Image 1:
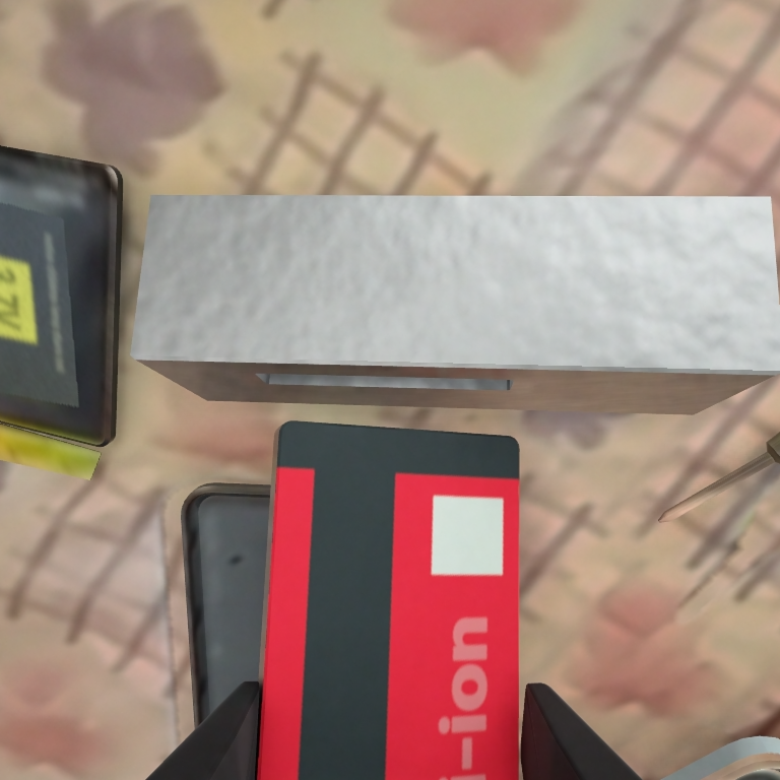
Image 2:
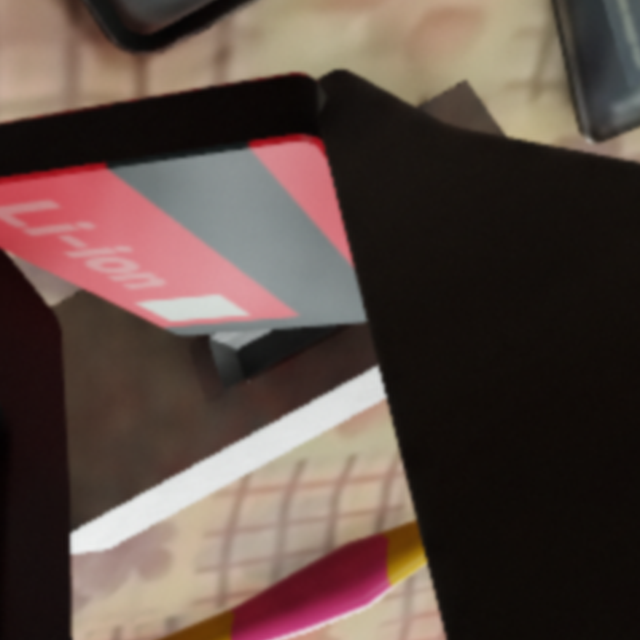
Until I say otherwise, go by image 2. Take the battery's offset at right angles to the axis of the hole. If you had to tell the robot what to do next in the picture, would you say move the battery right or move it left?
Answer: I'd say move it right.
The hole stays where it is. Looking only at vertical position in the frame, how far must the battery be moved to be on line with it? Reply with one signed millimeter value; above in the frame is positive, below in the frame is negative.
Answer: +1.7 mm
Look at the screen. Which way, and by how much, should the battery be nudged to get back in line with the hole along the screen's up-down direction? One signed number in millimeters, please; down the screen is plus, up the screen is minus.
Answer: -1.7 mm
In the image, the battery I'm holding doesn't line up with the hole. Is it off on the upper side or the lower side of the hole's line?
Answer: lower
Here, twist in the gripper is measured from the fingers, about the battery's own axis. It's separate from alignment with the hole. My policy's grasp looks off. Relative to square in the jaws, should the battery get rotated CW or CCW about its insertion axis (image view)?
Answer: CCW
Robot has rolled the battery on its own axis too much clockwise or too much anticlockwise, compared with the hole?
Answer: clockwise
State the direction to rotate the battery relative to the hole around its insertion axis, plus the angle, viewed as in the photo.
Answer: counterclockwise, 22°
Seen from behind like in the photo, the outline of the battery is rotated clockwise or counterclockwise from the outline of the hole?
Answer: clockwise
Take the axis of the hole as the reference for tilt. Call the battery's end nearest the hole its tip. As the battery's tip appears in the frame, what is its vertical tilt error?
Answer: Tip tilted down
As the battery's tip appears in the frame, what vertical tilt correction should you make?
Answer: Tip tilted up
